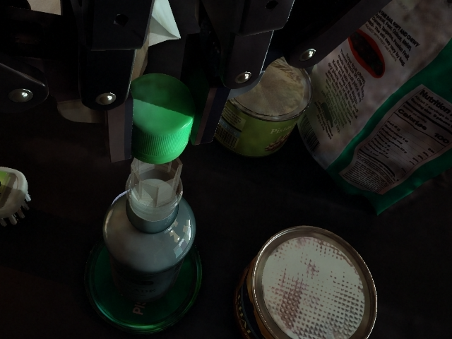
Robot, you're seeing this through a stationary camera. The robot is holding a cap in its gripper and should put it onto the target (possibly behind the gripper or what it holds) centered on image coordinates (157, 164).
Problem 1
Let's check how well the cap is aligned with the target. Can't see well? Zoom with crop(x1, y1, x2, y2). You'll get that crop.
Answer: crop(60, 80, 210, 230)
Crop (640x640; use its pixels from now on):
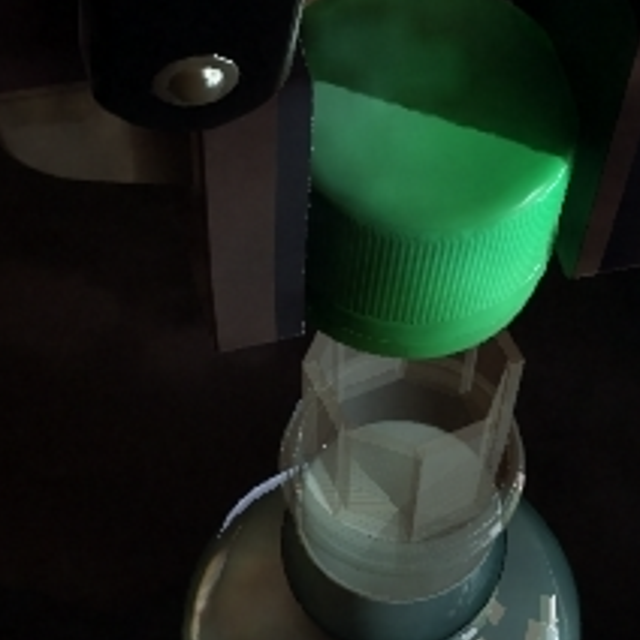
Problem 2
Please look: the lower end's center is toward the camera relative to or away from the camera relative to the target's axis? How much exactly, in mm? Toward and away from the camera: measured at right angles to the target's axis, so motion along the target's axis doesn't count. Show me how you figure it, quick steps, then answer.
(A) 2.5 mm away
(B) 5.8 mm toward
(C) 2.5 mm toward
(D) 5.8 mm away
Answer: Lower end at [405, 235], target at [415, 362]
Gap along the axis ≈ 12.5 mm
Pushed straight on, it lands at [399, 308]
Its miss has a component of 51.8 px away from the camera
Scale that way ≈ 8.98 px/mm
Offset = 51.8 / 8.98 = 5.8 mm
Answer: D
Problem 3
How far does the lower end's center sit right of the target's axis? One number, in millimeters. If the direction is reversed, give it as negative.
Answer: -2.0
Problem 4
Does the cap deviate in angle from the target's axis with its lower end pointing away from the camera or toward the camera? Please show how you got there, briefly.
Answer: Lower end at [405, 235]
20 mm back along its center line: [422, 112]
If it were straight, that would be at [418, 94]
The difference has a component of 16.5 px toward the camera
At about 9.92 px/mm, that's 16.5 / 9.92 = 1.7 mm
Its back end leans asin(1.7 / 20) = 5° that way, so its lower end points away from the camera
Answer: Away
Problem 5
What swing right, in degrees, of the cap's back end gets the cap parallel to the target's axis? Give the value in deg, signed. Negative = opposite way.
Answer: -1
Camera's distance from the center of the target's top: 16.1 cm
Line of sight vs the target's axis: 30°
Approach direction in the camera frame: [-0.20, 0.49, 0.85]
